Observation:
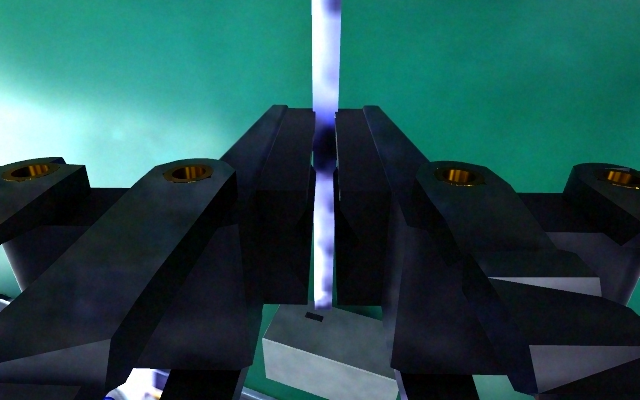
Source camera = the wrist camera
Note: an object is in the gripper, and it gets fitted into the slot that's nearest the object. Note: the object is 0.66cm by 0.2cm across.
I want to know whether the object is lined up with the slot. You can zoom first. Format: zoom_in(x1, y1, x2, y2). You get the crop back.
zoom_in(250, 250, 380, 380)
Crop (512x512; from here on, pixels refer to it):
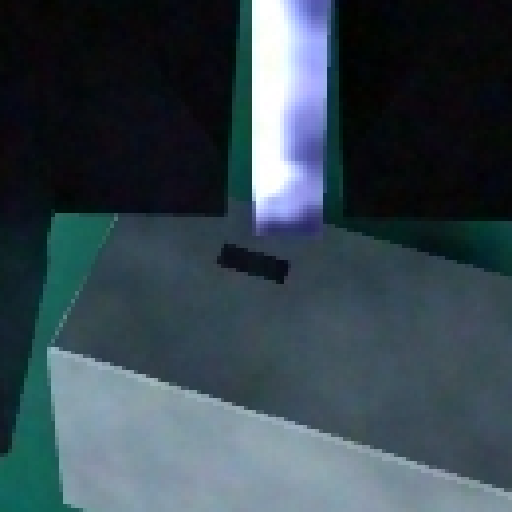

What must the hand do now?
Twist the object 16° clockwise, as seen from its back end. Shift the object 3.5 mm left and 3.8 mm away from the camera. Then slide it straight in.

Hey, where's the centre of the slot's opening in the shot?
[253, 263]

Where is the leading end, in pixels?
[288, 227]

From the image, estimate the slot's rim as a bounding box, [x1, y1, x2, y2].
[215, 242, 290, 283]

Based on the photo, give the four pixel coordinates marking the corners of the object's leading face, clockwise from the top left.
[255, 218], [322, 220], [322, 237], [254, 235]

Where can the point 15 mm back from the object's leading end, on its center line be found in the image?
[289, 125]

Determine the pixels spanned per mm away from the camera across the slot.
8.0

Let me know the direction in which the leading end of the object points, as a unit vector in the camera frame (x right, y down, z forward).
[0.00, 0.80, 0.59]

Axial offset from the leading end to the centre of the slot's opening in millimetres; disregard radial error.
10.9 mm

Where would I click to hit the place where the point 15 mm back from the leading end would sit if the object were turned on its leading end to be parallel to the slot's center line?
[293, 125]

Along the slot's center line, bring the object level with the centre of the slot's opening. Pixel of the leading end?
[285, 294]
